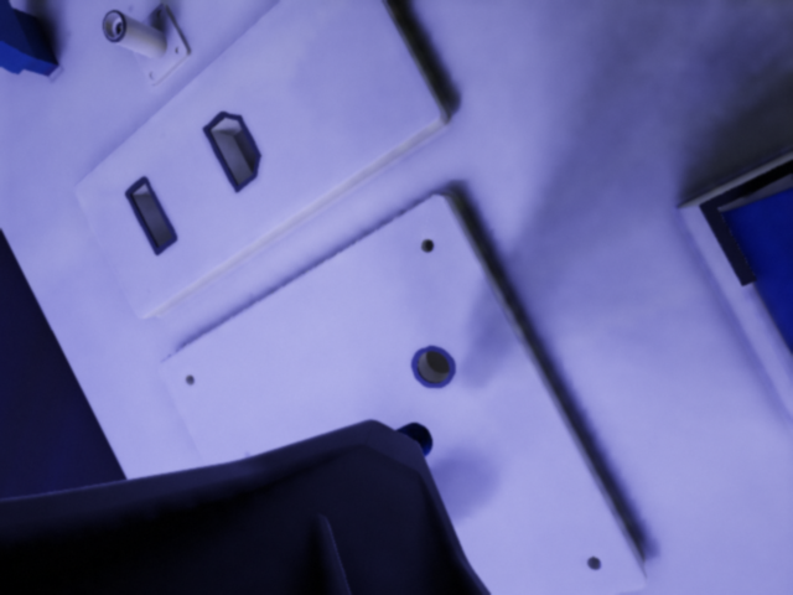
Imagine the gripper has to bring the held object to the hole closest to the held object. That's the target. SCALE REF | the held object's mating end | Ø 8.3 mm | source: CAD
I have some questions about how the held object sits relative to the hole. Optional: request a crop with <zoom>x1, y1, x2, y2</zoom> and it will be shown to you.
<zoom>300, 290, 510, 500</zoom>
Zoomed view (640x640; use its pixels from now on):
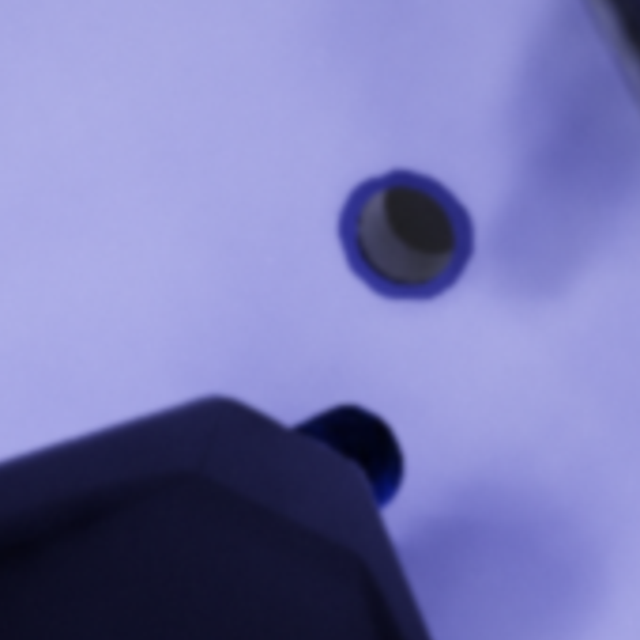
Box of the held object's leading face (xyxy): [306, 403, 405, 512]
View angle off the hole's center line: 22°
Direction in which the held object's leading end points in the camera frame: [0.47, 0.01, 0.88]
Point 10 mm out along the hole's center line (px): (373, 272)
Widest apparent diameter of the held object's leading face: 113 px
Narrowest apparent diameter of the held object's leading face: 94 px
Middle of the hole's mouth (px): (404, 236)
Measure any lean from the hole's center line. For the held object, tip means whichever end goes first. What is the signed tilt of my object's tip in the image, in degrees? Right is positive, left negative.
9°
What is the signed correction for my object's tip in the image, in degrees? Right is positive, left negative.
-9°
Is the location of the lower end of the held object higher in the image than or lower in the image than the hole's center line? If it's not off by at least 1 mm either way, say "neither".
Lower
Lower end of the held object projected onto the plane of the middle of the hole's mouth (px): (416, 365)
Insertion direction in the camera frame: [0.32, -0.15, 0.93]
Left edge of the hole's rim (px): (355, 231)
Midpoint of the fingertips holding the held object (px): (202, 514)
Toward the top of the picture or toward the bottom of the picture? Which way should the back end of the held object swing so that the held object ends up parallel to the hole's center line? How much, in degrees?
Down, 8°
